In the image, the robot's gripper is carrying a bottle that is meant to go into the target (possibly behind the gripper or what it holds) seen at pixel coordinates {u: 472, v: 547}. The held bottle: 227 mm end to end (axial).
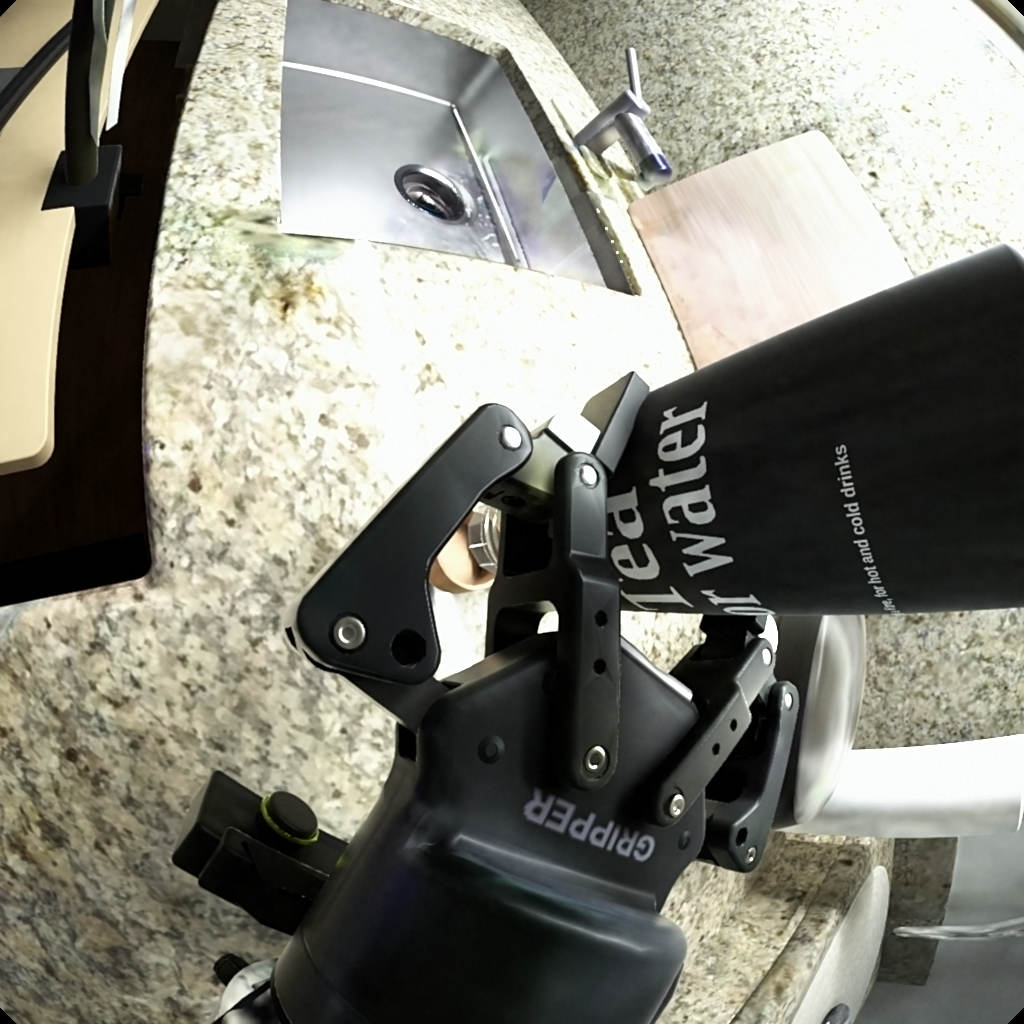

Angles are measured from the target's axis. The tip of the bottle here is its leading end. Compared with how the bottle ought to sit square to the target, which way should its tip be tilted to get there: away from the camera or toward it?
Toward it

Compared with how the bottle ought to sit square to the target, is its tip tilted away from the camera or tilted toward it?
Away from the camera

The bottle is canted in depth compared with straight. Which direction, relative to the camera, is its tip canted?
Away from the camera

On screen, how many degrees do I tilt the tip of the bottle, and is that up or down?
4°, down

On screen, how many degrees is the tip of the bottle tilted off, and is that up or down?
4°, up
